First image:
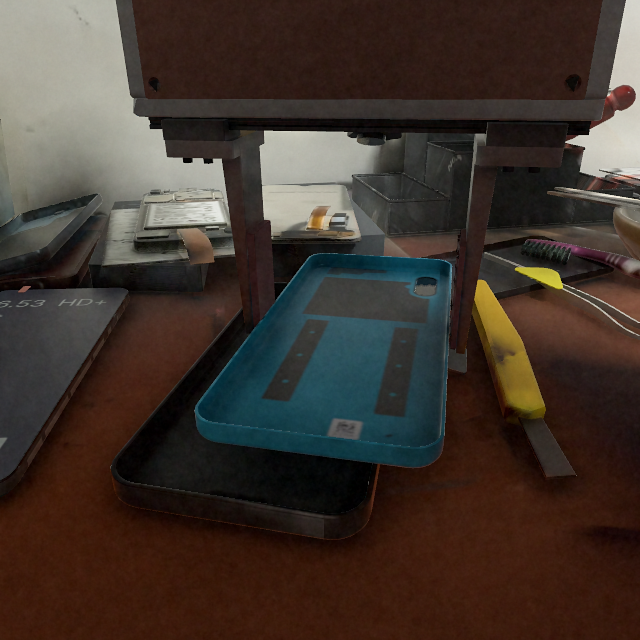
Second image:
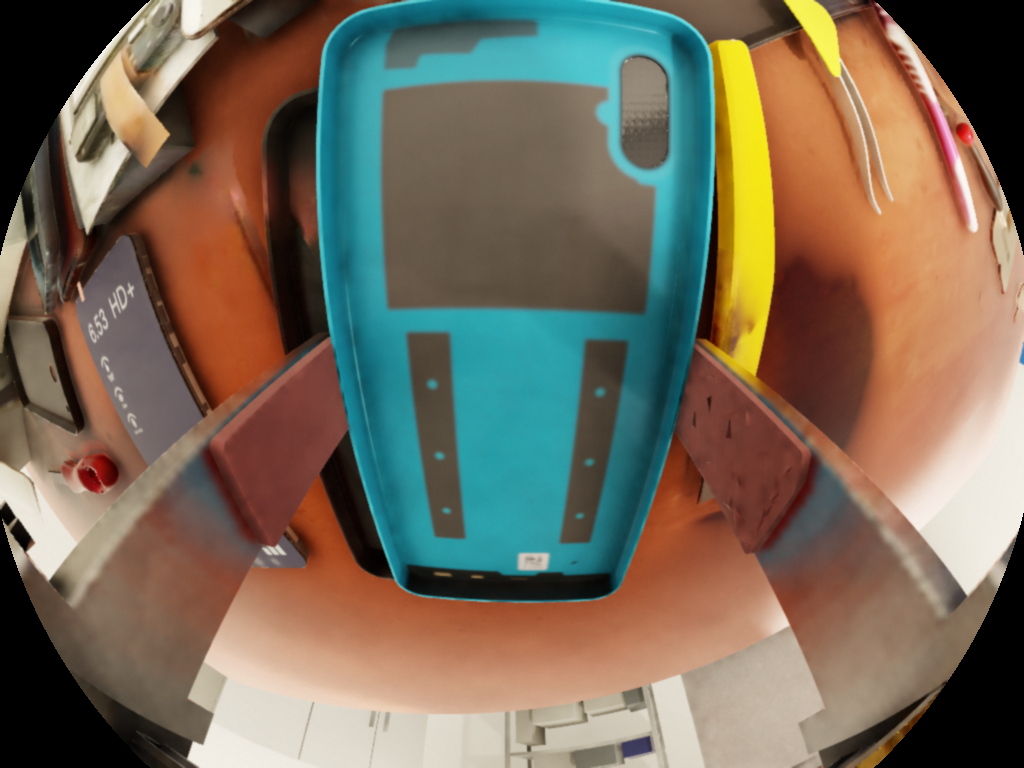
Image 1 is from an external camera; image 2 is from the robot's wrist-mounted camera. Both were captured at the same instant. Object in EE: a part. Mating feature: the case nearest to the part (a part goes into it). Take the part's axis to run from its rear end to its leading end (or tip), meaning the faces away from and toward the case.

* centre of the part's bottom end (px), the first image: (355, 335)
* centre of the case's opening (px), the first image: (297, 359)
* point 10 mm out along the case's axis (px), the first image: (296, 337)
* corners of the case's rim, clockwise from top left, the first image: (265, 281), (406, 292), (362, 518), (102, 477)
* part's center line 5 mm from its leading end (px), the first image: (355, 325)
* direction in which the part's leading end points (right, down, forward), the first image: [0.02, 0.91, 0.42]
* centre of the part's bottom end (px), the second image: (511, 374)
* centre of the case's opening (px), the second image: (426, 402)
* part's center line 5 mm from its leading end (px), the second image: (511, 384)
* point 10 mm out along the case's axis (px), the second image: (418, 422)
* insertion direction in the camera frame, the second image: [-0.01, -0.43, 0.90]
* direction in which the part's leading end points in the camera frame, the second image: [0.01, -0.43, 0.90]
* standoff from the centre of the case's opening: 7.7 mm
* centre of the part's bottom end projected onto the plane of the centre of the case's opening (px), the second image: (511, 362)
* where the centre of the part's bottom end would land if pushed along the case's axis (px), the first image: (354, 351)
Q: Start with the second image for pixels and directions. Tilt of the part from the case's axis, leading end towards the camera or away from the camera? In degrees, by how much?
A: 0°
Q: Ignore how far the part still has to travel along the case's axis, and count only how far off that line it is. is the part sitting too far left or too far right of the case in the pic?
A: too far right
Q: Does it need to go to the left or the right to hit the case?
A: left
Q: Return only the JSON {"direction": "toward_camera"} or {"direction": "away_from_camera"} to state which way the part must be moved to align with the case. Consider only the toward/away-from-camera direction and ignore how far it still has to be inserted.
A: {"direction": "away_from_camera"}
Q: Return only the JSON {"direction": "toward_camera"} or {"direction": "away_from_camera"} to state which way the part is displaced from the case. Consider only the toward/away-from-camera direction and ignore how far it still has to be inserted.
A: {"direction": "toward_camera"}
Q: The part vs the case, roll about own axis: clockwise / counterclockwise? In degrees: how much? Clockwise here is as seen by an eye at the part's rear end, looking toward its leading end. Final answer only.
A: clockwise, 1°
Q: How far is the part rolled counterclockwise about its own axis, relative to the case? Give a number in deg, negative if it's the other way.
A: -1
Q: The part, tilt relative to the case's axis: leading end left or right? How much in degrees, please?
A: right, 1°
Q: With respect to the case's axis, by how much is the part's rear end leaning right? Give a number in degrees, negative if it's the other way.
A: -1
